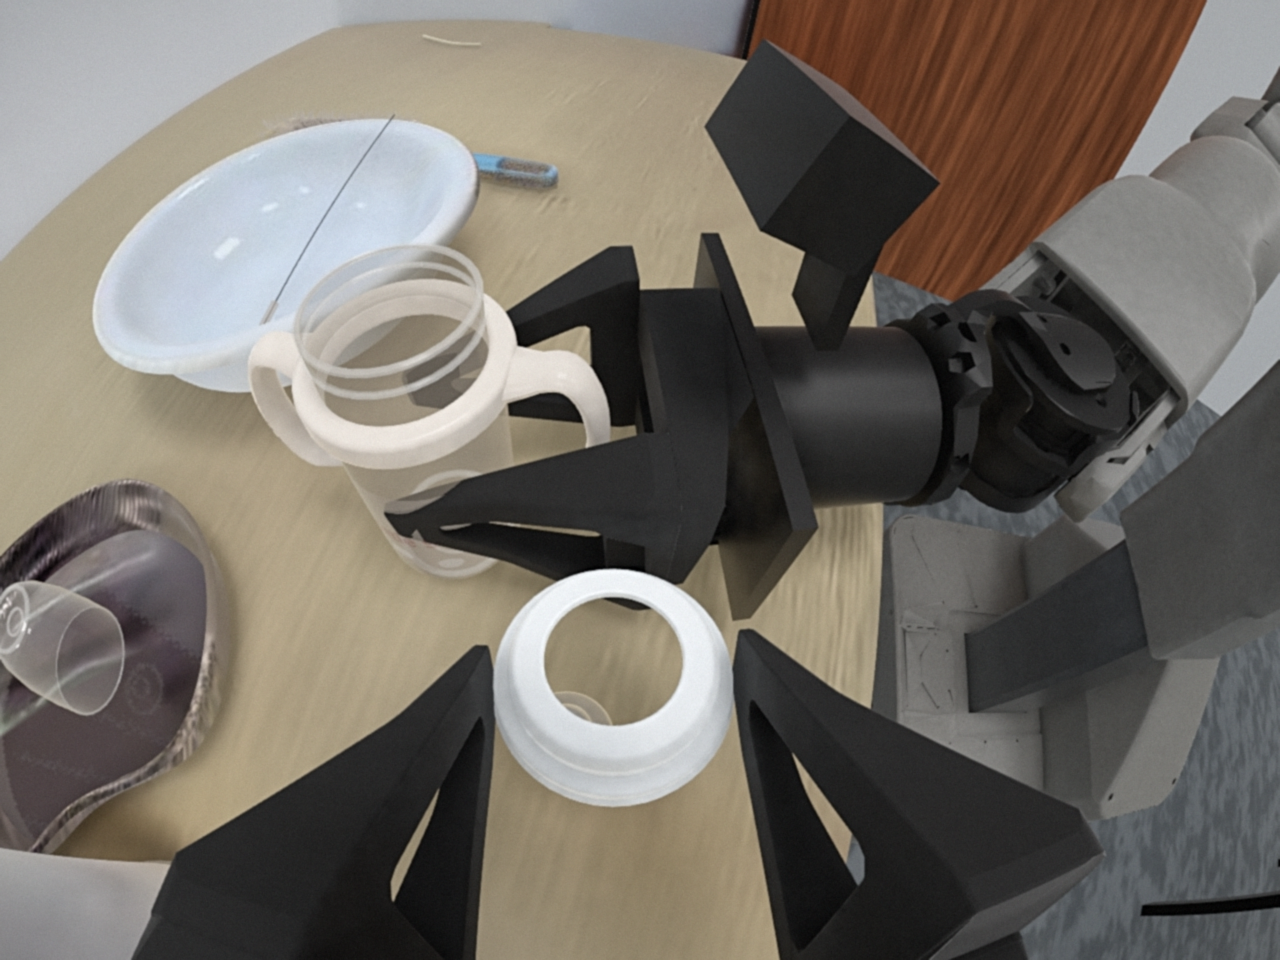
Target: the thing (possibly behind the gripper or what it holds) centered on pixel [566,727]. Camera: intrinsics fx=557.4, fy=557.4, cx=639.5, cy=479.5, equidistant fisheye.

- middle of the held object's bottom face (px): (613, 688)
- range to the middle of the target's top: 12.9 cm
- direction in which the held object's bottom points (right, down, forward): [-0.05, 0.58, 0.81]
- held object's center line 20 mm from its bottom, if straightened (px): (621, 669)
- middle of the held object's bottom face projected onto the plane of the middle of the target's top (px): (610, 694)

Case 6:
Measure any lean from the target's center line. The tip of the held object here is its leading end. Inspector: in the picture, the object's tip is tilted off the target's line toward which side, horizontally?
Right

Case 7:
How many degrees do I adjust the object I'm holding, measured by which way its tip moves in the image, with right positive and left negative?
-4°

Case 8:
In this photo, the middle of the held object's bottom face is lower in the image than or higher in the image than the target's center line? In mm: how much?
higher, 8.2 mm

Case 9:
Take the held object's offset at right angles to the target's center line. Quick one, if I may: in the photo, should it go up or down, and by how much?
Down, 8.2 mm

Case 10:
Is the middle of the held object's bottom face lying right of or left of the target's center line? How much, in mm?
right, 9.9 mm

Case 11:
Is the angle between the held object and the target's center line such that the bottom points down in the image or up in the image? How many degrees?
down, 4 deg
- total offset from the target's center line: 12.8 mm
